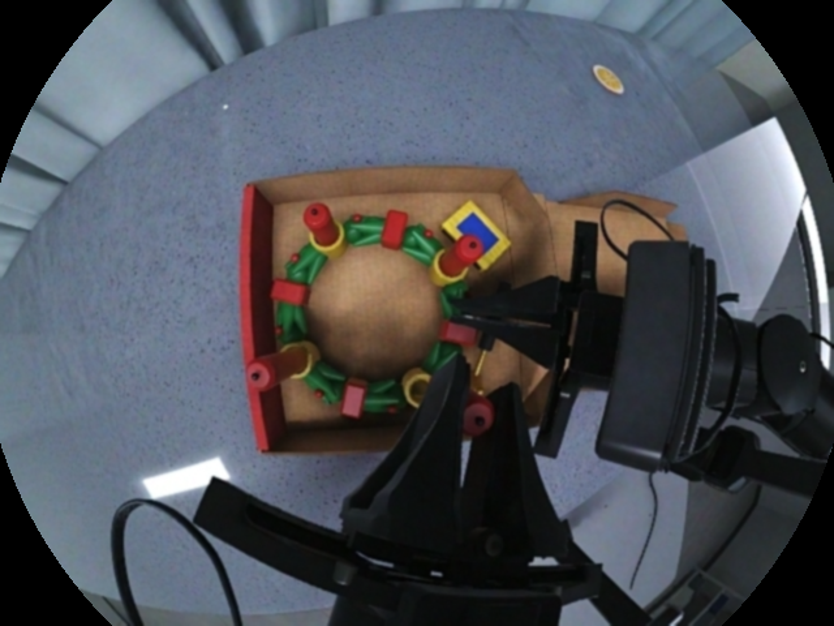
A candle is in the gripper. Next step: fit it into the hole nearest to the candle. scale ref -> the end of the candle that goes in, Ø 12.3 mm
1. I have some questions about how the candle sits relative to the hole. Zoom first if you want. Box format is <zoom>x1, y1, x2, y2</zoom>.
<zoom>360, 320, 500, 460</zoom>
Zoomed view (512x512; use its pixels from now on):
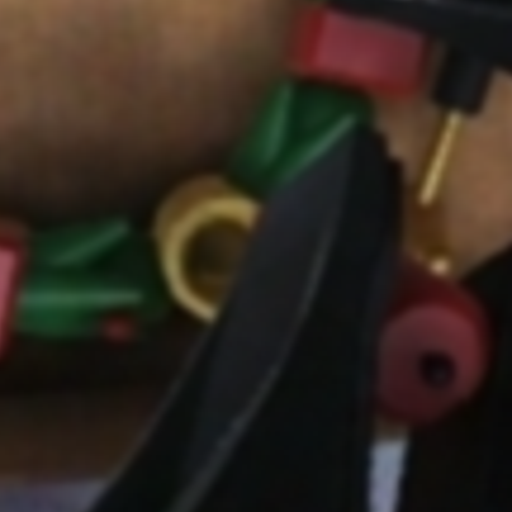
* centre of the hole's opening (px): (229, 260)
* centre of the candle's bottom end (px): (285, 231)
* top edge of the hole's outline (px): (229, 210)
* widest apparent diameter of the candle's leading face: 75 px
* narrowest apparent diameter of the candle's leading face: 71 px
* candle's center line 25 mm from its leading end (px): (322, 265)
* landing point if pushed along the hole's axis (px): (260, 206)
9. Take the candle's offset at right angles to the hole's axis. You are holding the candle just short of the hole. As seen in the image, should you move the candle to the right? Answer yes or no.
No
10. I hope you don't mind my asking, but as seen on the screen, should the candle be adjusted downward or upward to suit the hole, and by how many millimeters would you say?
Downward, 10 mm
